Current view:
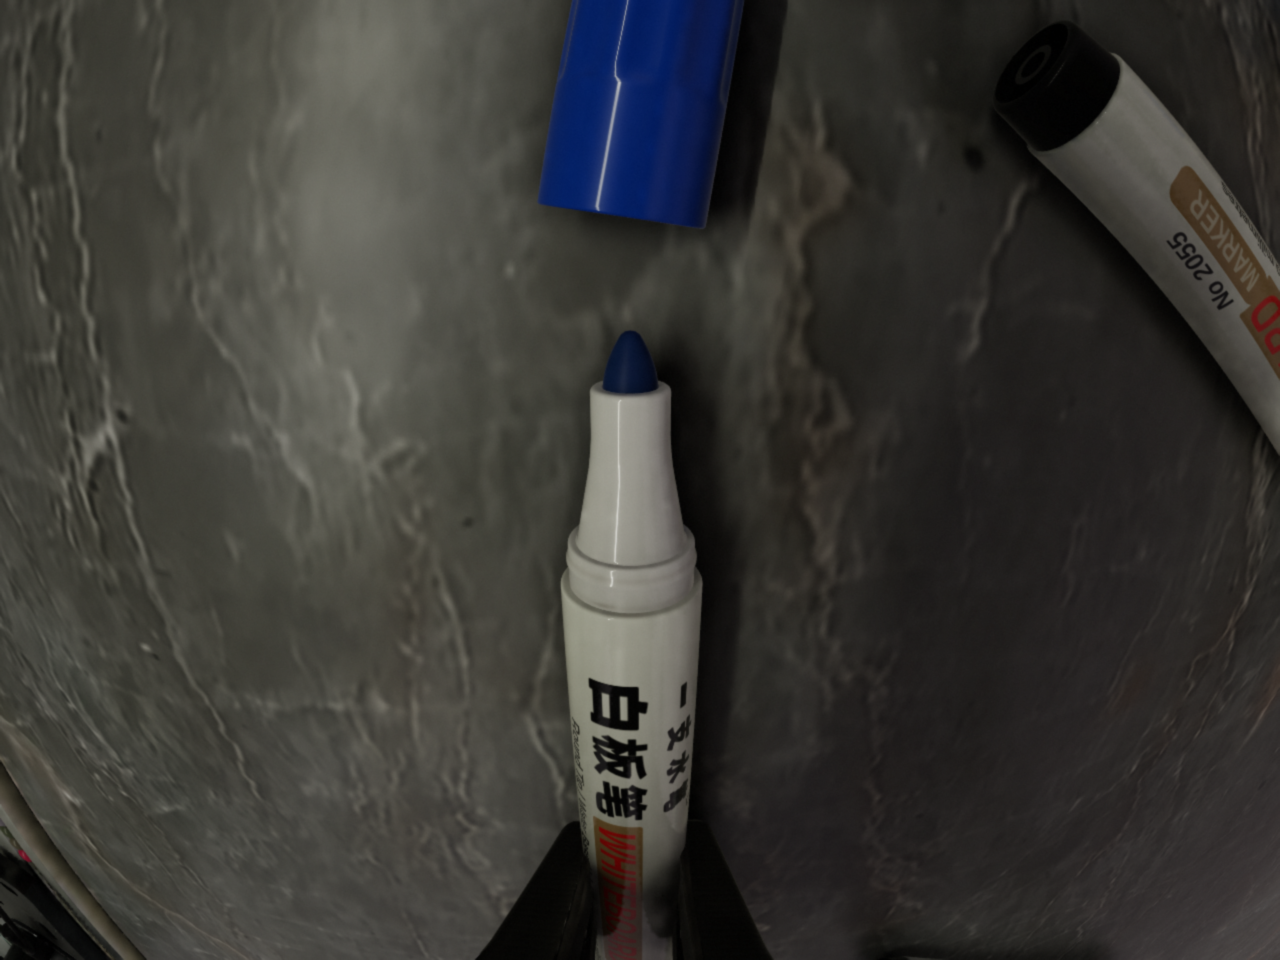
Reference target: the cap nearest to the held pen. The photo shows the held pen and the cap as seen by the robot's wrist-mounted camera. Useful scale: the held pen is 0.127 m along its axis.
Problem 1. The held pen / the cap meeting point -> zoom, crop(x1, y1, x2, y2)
crop(390, 80, 1000, 690)
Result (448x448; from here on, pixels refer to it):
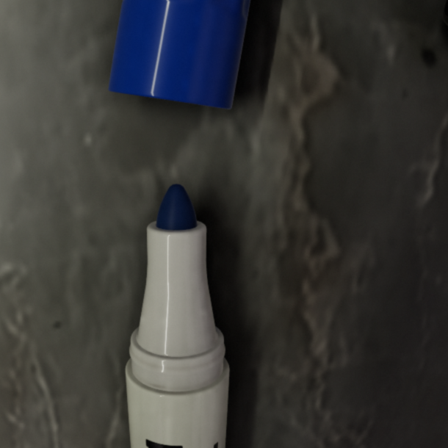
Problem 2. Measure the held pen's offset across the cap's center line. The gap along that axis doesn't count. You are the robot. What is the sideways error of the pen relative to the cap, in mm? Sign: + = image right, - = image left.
+2.2 mm
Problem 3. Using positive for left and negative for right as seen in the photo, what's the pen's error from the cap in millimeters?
-2.2 mm
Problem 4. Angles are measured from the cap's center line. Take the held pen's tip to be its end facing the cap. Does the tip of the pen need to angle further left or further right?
Further right
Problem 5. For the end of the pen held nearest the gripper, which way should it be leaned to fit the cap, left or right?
left
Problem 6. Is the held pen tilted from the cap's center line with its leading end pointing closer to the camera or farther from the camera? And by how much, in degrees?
farther, 1 degree
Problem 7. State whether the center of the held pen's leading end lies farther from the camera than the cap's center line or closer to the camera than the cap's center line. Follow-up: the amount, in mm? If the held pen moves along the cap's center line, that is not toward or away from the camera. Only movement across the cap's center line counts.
Can't tell exactly from this view: probably between 16.0 mm closer and 3.0 mm farther. A closer look or another angle would help.
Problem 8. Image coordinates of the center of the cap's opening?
(169, 99)
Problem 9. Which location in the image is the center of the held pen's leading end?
(176, 183)
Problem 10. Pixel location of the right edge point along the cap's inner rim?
(223, 108)
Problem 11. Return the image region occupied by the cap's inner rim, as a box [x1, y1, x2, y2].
[116, 92, 223, 108]
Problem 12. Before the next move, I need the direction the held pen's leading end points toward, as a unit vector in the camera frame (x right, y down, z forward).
[0.00, -0.92, -0.39]
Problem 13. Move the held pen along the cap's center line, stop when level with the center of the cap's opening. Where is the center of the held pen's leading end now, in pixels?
(189, 102)
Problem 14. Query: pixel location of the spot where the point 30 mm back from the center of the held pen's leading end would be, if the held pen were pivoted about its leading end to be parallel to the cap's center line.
(143, 399)
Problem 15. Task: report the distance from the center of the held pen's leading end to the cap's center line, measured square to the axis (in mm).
3.0 mm
